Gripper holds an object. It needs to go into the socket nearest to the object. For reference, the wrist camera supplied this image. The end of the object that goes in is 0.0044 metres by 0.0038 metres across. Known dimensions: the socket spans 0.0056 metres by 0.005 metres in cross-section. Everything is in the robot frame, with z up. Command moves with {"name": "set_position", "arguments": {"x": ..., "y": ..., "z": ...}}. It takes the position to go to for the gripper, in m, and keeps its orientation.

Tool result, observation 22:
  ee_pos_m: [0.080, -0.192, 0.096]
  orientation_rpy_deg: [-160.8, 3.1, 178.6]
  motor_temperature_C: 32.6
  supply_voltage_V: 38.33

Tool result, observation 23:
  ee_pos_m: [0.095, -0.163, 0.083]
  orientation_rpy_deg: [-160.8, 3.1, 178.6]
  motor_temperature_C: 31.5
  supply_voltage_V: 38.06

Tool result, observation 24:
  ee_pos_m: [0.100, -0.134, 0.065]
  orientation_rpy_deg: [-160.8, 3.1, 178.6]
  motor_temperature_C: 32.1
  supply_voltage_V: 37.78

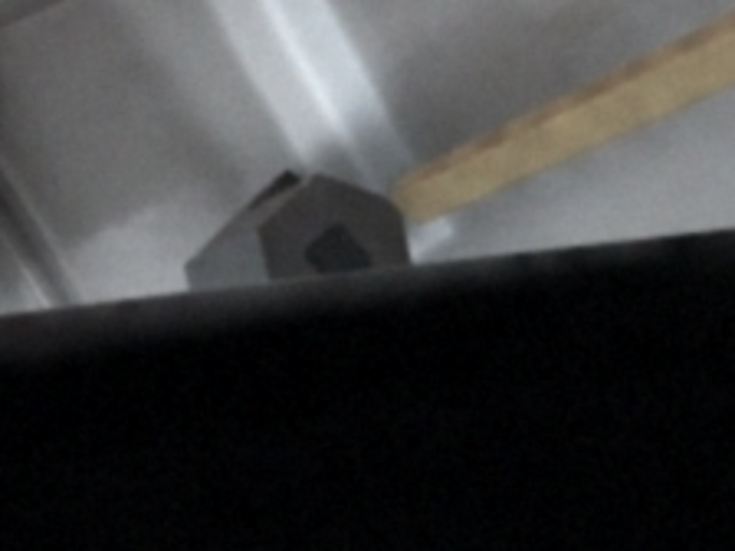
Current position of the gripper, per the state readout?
[0.100, -0.134, 0.065]

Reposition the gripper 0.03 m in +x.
{"name": "set_position", "arguments": {"x": 0.130, "y": -0.134, "z": 0.065}}

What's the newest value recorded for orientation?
[-160.8, 3.1, 178.6]

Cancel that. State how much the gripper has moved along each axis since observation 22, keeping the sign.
[0.020, 0.058, -0.031]
